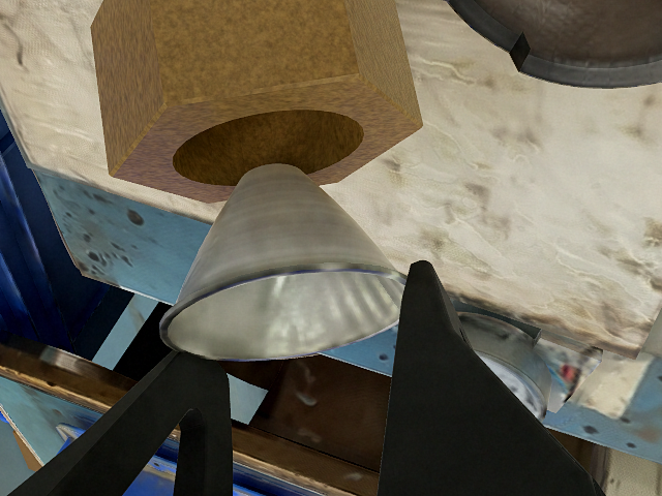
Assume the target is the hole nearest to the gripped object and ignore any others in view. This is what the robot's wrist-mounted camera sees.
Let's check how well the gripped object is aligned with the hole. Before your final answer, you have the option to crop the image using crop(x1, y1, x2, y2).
crop(50, 0, 460, 410)
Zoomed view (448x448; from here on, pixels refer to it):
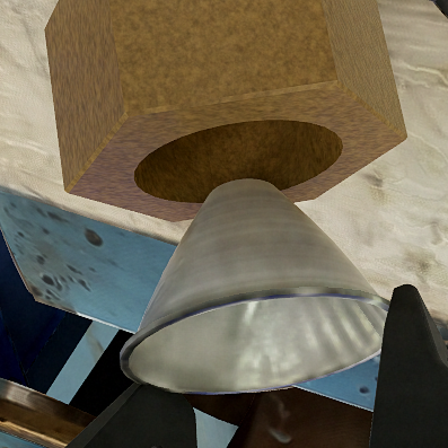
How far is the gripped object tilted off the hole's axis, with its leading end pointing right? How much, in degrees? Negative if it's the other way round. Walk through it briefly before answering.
Leading end at (242, 197)
30 mm back along its center line: (264, 345)
If it were straight, that would be at (270, 352)
The difference has a component of 4.4 px left
At about 5.62 px/mm, that's 4.4 / 5.62 = 0.8 mm
Its rear end leans asin(0.8 / 30) = 2° that way, so its leading end points right
=> 2
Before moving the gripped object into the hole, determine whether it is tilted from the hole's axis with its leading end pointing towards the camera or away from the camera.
away
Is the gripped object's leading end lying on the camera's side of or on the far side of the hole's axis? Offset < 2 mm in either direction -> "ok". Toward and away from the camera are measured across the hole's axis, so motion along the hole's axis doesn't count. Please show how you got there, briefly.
Leading end at (242, 197), hole at (240, 166)
Gap along the axis ≈ 2.3 mm
Pushed straight in, it lands at (240, 186)
Its miss has a component of 20.3 px away from the camera
Scale that way ≈ 1.88 px/mm
Offset = 20.3 / 1.88 = 10.8 mm
=> far side
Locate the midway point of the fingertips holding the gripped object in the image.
(287, 352)
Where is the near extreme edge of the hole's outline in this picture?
(232, 123)
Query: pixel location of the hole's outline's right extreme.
(342, 149)
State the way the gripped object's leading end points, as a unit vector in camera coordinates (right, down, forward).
[-0.16, -0.90, 0.41]
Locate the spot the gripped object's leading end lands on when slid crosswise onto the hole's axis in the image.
(242, 178)
